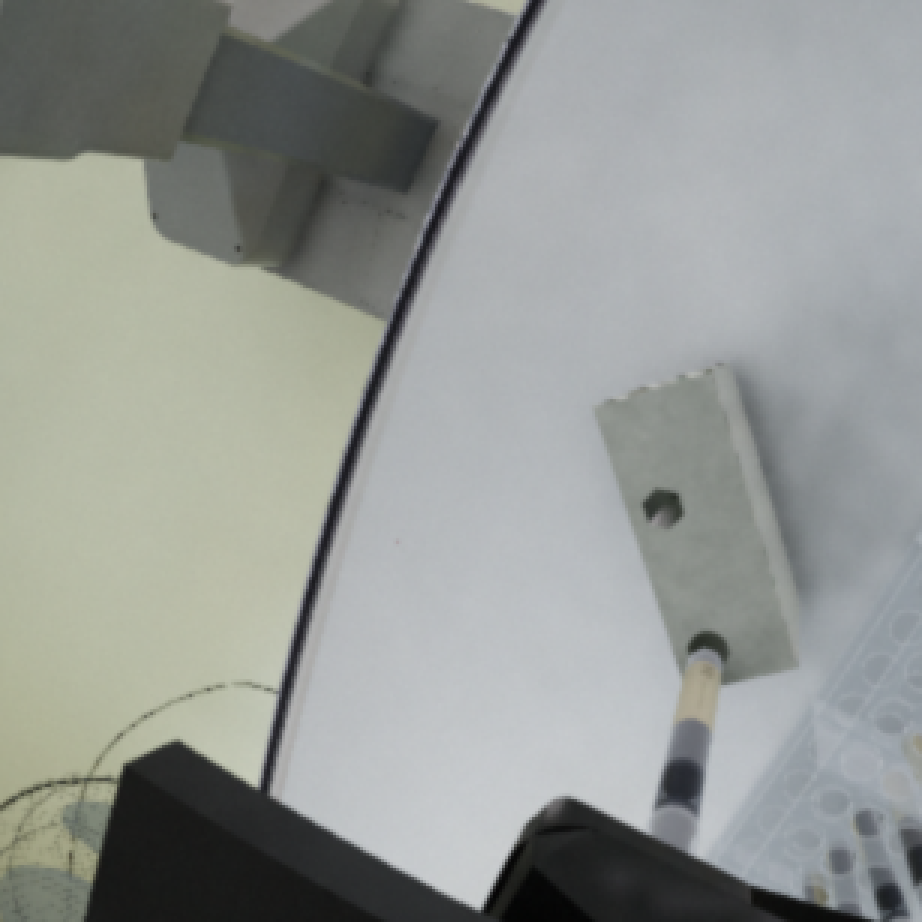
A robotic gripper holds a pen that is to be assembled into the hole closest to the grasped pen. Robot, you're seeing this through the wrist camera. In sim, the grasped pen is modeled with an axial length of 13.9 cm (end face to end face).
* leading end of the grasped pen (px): [705, 661]
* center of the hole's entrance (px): [707, 650]
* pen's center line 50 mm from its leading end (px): [688, 750]
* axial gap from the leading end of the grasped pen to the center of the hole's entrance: 2.1 mm

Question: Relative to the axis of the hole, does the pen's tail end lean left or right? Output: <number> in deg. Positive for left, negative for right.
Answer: -2

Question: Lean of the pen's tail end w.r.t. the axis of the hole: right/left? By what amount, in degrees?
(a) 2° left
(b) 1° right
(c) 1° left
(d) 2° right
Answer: d

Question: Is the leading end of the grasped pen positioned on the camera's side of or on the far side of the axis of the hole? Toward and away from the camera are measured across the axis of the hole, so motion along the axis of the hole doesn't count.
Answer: far side

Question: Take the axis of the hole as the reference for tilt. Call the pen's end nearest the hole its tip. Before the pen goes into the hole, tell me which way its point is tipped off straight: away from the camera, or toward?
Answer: Toward

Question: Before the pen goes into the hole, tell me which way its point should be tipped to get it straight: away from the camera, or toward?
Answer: Away
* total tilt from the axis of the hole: 3°
